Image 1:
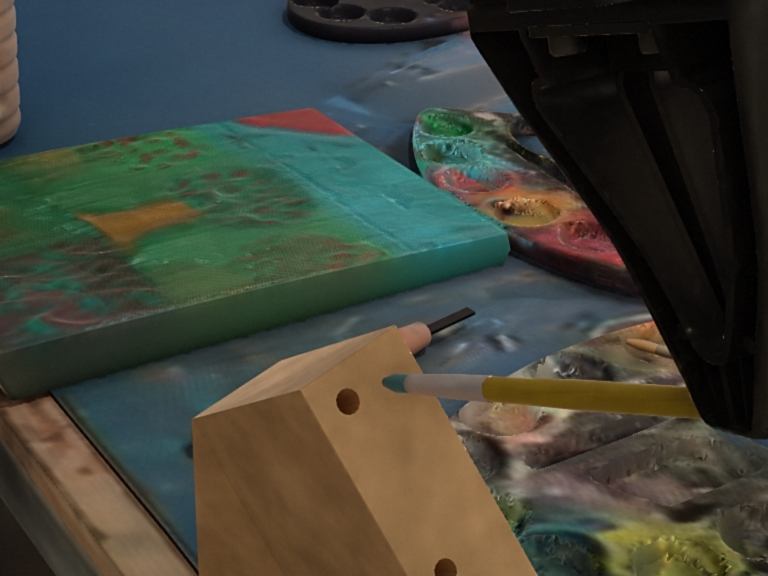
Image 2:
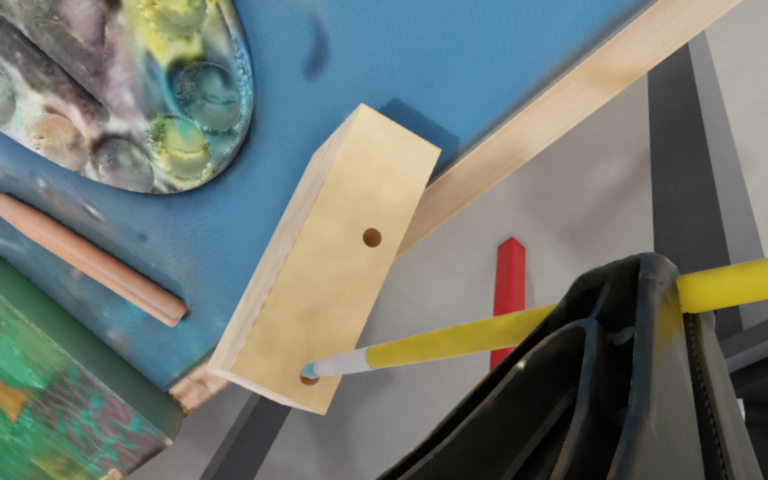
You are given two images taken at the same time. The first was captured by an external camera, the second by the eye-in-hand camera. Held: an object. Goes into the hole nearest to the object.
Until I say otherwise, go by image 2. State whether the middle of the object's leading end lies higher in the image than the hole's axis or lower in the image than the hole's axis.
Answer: Higher
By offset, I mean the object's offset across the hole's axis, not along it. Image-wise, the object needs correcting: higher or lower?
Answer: Lower
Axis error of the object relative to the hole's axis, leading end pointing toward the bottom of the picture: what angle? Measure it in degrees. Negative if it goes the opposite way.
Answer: 5
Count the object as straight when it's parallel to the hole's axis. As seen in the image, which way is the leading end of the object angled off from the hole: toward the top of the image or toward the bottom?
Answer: bottom
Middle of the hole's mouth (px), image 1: (348, 401)
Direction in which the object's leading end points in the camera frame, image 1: [-0.49, 0.02, 0.87]
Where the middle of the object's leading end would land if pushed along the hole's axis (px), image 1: (360, 388)
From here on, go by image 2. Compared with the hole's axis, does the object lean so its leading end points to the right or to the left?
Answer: Left
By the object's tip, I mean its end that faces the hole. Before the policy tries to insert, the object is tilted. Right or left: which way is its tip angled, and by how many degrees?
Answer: Left, 8 degrees
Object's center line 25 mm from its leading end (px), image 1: (443, 385)
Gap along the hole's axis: 11.3 mm
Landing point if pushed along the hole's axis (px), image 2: (294, 371)
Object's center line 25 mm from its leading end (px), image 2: (341, 364)
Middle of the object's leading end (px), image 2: (303, 371)
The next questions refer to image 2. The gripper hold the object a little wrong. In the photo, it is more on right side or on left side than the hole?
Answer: Left side
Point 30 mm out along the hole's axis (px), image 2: (339, 377)
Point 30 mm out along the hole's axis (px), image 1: (414, 385)
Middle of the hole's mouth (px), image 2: (309, 375)
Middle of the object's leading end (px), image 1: (385, 382)
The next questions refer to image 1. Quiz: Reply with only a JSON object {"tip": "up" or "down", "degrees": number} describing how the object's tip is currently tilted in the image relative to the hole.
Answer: {"tip": "up", "degrees": 9}
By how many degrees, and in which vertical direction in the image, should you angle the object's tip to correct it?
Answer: 9° down
